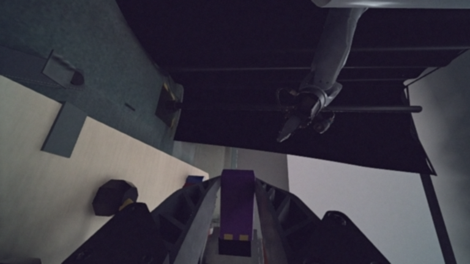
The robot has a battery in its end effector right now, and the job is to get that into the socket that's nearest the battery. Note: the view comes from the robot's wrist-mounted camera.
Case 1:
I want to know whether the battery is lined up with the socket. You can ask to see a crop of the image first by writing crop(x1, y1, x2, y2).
crop(170, 134, 300, 264)
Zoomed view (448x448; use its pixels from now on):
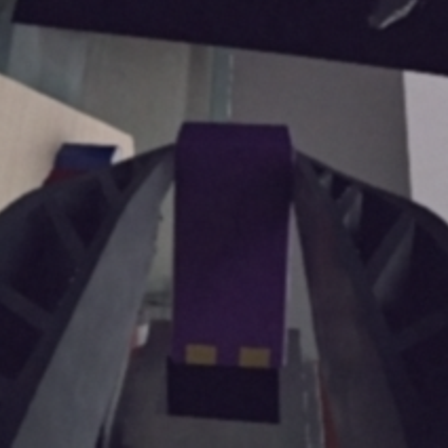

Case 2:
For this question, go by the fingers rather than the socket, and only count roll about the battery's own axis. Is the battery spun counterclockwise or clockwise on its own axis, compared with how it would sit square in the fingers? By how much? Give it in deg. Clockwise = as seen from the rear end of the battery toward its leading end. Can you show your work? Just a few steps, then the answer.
Across its leading end, its midline runs from [173, 344] to [283, 349]
Square in the fingers, that would run from [173, 343] to [283, 350]
So it's rolled about 1° counterclockwise
=> 1° counterclockwise

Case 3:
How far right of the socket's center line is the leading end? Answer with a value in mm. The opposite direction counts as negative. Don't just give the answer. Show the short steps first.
Leading end at [228, 347], socket at [219, 387]
Gap along the axis ≈ 4.7 mm
Pushed straight in, it lands at [228, 363]
Its miss has a component of 8.5 px right
Scale that way ≈ 4.64 px/mm
Offset = 8.5 / 4.64 = 1.8 mm
=> 1.8

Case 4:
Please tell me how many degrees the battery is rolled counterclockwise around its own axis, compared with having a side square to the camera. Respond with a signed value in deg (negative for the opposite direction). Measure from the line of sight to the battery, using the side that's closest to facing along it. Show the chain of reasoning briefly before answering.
Across its leading end, its midline runs from [173, 344] to [283, 349]
Square to the camera, that would run from [173, 344] to [283, 349]
So it's rolled about 0°
=> 0

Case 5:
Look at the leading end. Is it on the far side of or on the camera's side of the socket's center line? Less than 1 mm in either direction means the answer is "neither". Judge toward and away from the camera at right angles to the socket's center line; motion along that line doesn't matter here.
far side

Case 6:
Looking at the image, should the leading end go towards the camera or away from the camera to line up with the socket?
towards

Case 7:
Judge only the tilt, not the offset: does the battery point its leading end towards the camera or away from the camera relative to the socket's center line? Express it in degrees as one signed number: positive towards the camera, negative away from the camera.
9

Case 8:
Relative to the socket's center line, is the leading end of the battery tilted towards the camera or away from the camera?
towards

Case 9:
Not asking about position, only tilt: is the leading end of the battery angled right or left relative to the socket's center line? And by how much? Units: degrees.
1° left
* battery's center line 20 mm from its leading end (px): [231, 261]
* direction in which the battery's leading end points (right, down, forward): [-0.03, 0.99, 0.12]
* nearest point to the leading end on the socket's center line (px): [219, 370]
